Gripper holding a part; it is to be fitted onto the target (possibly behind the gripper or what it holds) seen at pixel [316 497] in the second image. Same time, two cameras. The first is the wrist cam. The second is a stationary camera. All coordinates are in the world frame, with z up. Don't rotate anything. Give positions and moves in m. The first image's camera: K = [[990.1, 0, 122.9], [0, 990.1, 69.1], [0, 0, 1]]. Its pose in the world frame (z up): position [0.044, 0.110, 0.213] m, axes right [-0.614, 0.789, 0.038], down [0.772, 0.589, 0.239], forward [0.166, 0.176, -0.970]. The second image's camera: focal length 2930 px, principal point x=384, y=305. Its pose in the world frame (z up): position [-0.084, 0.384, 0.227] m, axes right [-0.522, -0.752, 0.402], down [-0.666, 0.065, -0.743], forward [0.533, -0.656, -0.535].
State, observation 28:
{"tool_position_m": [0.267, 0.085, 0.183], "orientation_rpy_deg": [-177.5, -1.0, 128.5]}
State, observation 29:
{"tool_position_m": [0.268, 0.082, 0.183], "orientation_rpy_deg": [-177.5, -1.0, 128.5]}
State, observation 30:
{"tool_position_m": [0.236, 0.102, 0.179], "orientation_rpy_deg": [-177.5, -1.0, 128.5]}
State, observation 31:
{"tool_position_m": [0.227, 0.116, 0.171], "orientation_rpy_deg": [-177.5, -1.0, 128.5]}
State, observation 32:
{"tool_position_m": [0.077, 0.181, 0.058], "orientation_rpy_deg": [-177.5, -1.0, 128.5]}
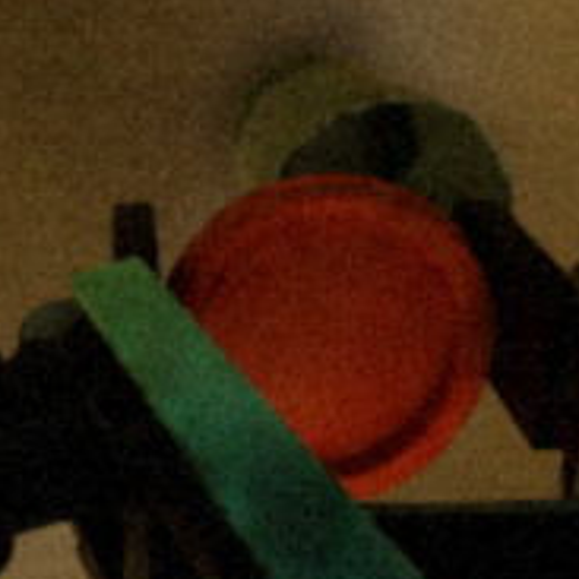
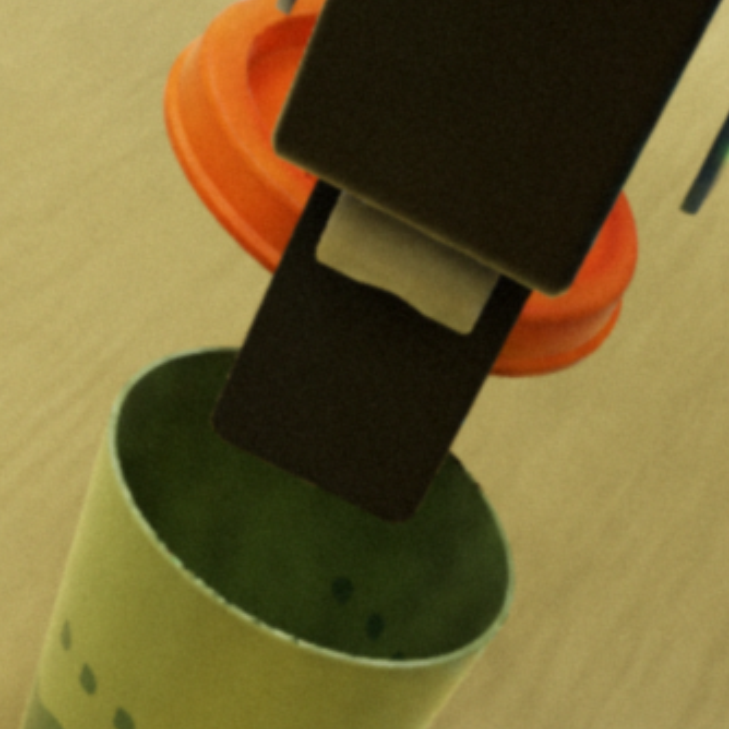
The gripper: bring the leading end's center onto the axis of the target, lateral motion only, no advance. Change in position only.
[-0.017, 0.009, 0.000]
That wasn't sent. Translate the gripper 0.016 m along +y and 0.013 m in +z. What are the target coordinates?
[0.077, 0.197, 0.071]
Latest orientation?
[-177.5, -1.0, 128.5]
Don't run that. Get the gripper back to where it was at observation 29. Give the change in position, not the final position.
[0.191, -0.099, 0.125]
